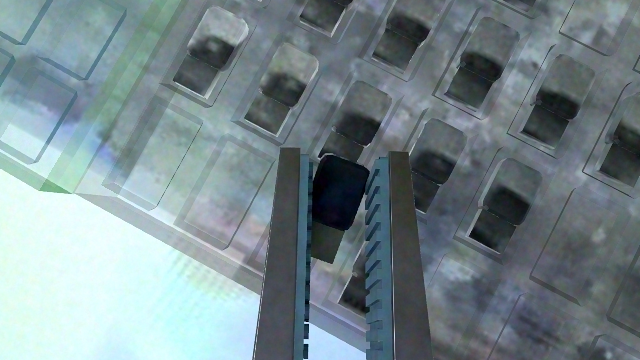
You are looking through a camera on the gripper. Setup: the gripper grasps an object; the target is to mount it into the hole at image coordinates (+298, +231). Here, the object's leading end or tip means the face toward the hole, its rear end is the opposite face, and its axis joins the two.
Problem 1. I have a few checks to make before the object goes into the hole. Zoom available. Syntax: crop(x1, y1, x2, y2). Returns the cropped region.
crop(230, 80, 480, 330)
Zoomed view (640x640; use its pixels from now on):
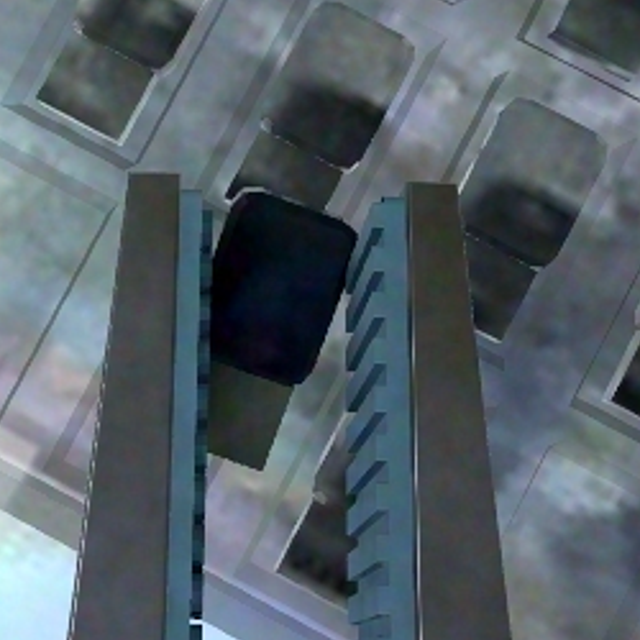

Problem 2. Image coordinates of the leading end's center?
[255, 321]

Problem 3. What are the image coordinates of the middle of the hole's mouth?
[174, 386]

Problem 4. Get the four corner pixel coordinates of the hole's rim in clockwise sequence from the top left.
[171, 230], [307, 302], [178, 546], [41, 471]

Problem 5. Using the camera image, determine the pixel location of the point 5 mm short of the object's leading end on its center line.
[256, 330]

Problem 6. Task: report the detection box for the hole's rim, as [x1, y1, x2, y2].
[41, 230, 307, 546]

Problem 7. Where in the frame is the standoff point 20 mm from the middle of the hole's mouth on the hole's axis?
[163, 391]

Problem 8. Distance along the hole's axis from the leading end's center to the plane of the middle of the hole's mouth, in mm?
Unclear when looking along the axis: probably 9 to 26 mm. A look from the side would help.

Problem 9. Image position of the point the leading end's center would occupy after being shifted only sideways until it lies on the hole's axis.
[164, 390]

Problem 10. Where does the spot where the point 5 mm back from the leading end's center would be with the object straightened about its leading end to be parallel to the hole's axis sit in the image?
[254, 320]

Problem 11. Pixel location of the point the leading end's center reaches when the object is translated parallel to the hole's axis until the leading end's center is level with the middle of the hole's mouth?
[255, 325]

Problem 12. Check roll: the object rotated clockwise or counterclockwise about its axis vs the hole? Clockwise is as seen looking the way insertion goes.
Counterclockwise

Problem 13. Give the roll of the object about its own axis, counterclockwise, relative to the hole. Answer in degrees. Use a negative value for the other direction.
8

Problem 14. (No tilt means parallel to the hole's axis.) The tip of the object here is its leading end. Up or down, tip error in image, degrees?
Up 13°

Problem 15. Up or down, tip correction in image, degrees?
Down 13°

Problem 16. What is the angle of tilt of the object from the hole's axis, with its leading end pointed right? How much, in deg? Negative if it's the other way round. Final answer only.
-2

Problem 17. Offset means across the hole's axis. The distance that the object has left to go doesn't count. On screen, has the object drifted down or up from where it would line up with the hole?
Up

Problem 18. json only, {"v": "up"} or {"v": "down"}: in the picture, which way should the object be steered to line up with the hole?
{"v": "down"}

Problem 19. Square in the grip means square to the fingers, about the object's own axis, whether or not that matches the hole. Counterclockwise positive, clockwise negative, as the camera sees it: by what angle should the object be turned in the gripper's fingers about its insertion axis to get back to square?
18°

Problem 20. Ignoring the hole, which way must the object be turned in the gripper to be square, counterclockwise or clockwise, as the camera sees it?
It must be turned counterclockwise in the gripper.
